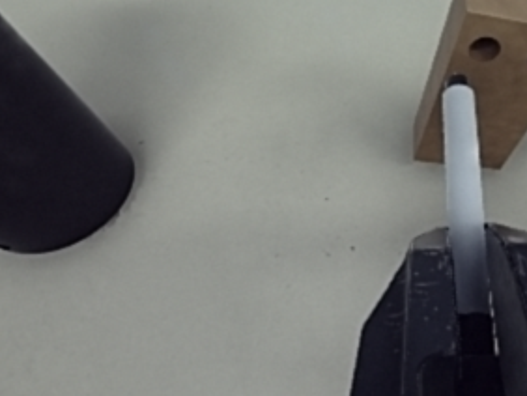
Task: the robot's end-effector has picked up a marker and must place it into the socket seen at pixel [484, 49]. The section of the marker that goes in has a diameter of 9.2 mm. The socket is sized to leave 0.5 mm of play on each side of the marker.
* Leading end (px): (457, 81)
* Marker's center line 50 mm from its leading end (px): (466, 228)
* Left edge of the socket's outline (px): (468, 51)
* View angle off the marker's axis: 47°
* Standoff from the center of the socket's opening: 10 mm
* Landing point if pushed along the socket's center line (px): (455, 58)
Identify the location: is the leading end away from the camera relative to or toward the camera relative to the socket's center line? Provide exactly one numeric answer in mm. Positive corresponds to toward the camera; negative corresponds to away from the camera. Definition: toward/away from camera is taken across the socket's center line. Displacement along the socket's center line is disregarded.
-2
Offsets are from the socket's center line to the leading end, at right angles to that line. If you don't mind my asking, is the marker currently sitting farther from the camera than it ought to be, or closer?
farther
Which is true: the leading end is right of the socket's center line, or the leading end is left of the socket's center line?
Left
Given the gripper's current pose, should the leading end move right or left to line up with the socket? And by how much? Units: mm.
Right, 9 mm
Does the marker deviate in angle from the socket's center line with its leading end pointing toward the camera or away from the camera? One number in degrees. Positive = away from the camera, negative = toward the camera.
0
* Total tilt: 1°
